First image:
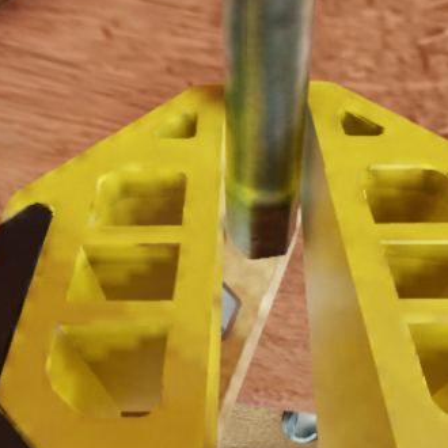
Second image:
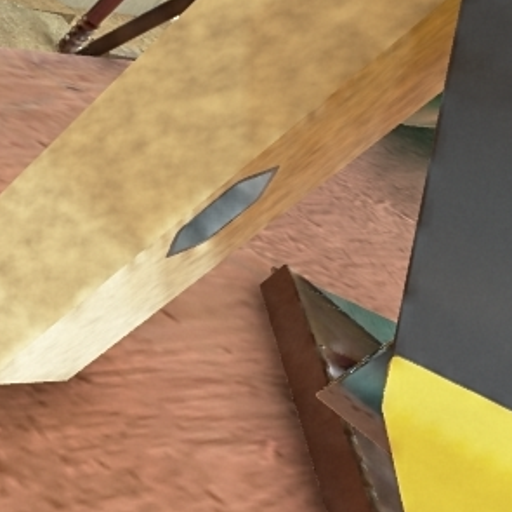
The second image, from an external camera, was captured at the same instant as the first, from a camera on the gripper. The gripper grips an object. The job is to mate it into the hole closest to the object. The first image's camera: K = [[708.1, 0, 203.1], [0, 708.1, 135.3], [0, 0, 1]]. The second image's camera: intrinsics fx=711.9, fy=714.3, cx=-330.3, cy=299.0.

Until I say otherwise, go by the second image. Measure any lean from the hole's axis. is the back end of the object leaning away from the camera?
yes
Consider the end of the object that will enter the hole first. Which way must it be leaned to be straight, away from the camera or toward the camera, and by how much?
Away from the camera, 3.7°
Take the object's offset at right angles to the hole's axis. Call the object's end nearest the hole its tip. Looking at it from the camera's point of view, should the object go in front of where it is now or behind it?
behind
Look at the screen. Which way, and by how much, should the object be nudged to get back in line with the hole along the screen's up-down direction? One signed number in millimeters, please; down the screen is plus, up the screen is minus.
-3 mm
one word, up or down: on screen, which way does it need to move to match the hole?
up
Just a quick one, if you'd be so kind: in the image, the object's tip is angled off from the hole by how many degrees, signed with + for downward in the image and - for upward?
+3.1°
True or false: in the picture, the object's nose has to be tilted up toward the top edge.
True
